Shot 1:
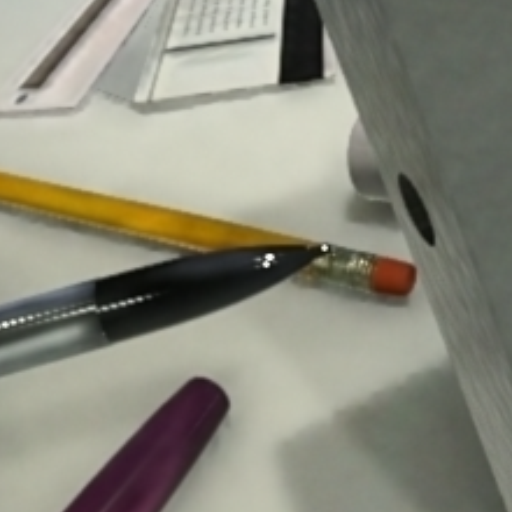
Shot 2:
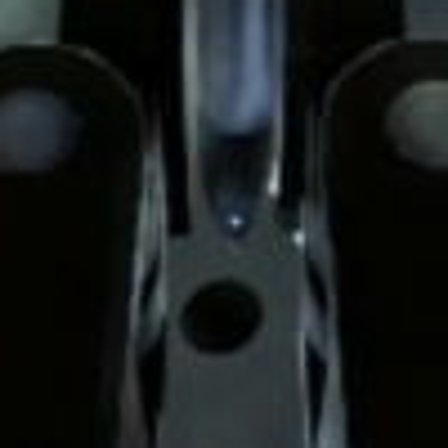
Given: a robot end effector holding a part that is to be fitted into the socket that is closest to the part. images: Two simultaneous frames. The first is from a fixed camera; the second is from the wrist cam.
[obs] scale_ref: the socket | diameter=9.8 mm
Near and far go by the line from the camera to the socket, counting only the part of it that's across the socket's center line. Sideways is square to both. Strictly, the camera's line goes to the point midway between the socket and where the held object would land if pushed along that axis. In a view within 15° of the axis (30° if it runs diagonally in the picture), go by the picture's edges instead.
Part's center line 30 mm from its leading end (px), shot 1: [94, 314]
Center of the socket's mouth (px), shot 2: [221, 316]
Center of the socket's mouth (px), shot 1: [416, 209]
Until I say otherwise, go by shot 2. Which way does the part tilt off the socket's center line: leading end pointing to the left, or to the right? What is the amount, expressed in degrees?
Left, 13°
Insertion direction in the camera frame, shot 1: [0.89, -0.38, 0.25]
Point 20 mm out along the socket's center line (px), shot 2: [171, 236]
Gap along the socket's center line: 11 mm
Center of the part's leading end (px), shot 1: [331, 248]
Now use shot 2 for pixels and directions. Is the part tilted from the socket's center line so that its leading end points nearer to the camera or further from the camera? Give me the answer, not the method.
Further
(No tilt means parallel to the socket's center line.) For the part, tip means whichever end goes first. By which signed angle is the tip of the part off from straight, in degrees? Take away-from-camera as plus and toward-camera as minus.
+6°
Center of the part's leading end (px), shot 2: [236, 243]
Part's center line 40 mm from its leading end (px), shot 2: [235, 25]
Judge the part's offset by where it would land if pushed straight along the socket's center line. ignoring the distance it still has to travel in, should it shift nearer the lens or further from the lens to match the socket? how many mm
nearer the lens, 1 mm
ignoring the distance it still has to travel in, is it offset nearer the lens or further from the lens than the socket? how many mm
further from the lens, 1 mm
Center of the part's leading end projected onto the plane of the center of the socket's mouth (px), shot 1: [406, 213]
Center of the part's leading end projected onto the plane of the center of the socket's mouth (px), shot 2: [259, 284]
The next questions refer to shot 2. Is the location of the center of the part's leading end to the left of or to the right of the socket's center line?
Right
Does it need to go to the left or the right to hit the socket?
left
